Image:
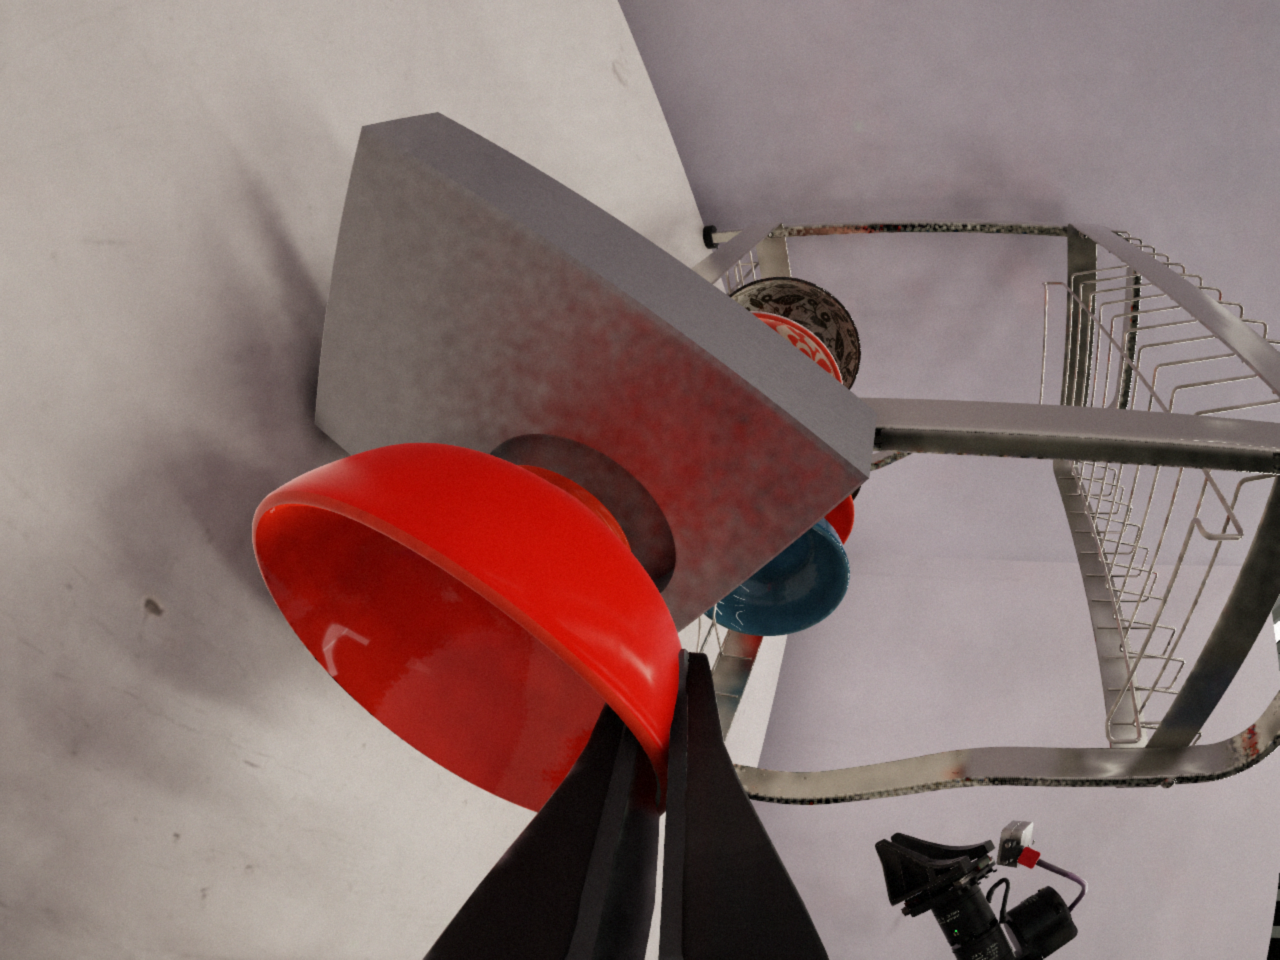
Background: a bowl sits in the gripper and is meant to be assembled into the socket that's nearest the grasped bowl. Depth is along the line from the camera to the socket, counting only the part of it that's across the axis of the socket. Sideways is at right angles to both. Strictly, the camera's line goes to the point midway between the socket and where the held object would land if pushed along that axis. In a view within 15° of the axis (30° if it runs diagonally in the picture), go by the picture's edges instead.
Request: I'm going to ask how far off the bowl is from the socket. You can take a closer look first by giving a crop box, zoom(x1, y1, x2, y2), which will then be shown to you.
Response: zoom(390, 340, 840, 790)
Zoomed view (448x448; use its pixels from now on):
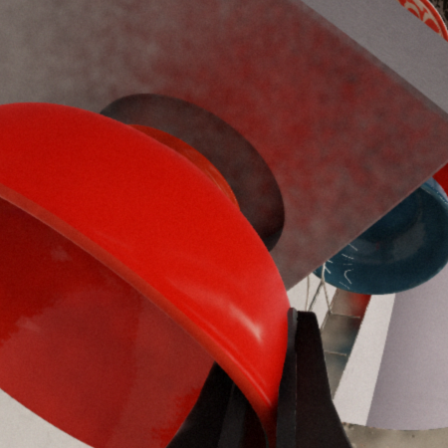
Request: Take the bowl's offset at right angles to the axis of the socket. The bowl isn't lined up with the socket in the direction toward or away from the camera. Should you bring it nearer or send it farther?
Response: Nearer
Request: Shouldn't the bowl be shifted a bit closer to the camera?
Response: Yes
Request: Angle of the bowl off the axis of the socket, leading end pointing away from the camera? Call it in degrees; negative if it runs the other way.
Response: 0
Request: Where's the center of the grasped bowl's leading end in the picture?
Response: [161, 195]
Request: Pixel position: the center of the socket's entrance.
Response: [180, 188]
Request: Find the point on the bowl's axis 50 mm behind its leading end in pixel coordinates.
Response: [61, 331]
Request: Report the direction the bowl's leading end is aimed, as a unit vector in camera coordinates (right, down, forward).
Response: [0.38, -0.57, 0.73]
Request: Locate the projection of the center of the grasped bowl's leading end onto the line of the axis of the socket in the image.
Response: [173, 197]
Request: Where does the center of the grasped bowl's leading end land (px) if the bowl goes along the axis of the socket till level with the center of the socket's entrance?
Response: [168, 186]
